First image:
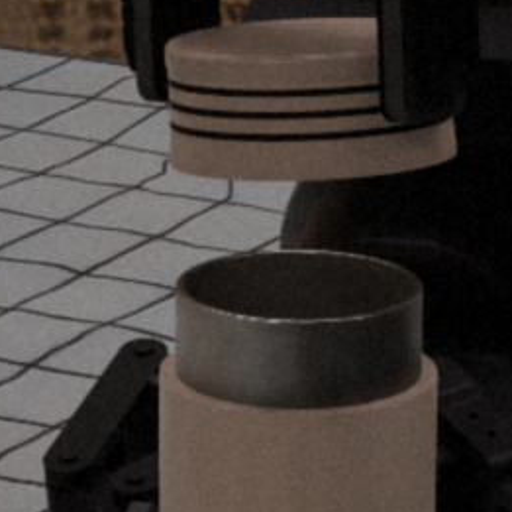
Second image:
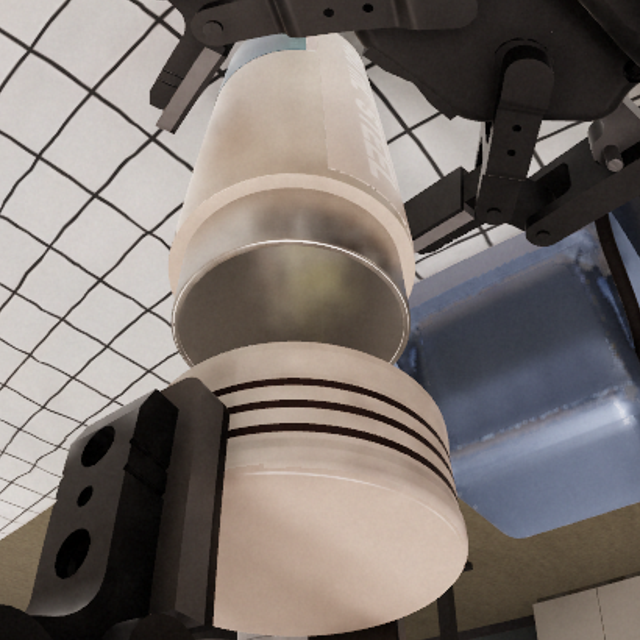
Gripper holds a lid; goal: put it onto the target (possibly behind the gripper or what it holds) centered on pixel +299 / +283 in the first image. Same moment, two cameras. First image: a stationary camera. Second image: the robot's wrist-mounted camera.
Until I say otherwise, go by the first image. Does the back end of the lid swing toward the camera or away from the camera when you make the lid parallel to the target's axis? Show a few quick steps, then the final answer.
If it were straight, the lid would be seen about 74° from end-on
It's seen about 81° from end-on
Its back end leans 81 - 74 = 7° away from the camera, so its leading end points toward the camera
So: Toward

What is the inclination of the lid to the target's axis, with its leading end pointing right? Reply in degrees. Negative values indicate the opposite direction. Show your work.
Leading end at (313, 157)
20 mm back along its center line: (309, 67)
If it were straight, that would be at (313, 69)
The difference has a component of 4.4 px left
At about 4.57 px/mm, that's 4.4 / 4.57 = 1.0 mm
Its back end leans asin(1.0 / 20) = 3° that way, so its leading end points right
So: 3

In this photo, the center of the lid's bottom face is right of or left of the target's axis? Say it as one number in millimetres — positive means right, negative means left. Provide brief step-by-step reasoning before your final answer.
Leading end at (313, 157), target at (299, 283)
Gap along the axis ≈ 30.3 mm
Pushed straight on, it lands at (312, 290)
Its miss has a component of 12.9 px right
Scale that way ≈ 4.51 px/mm
Offset = 12.9 / 4.51 = 2.9 mm
So: 2.9

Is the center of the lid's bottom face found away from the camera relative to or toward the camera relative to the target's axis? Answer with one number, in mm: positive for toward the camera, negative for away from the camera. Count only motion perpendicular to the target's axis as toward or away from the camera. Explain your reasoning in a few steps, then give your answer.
The first image: leading end at (313, 157), target at (299, 283)
The second image: leading end at (294, 460), target at (290, 335)
Let g be the gap along the axis, d the offset away from the first image's camera, and s the offset to the right in the first image
s ≈ 2.9 mm
In the first image it looks 27.6 mm out along the axis: 0.96 g + 0.29 d = 27.6
In the second image it looks 25.6 mm out along the axis: 0.72 g - 0.65 d + 0.24 s = 25.6
Solving: g = 30.2 mm, d = -4.8 mm
So: 4.8
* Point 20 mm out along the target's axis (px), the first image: (299, 197)
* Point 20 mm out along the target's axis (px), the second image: (290, 404)
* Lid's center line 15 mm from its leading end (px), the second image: (294, 521)
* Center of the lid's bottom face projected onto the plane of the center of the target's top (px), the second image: (294, 351)
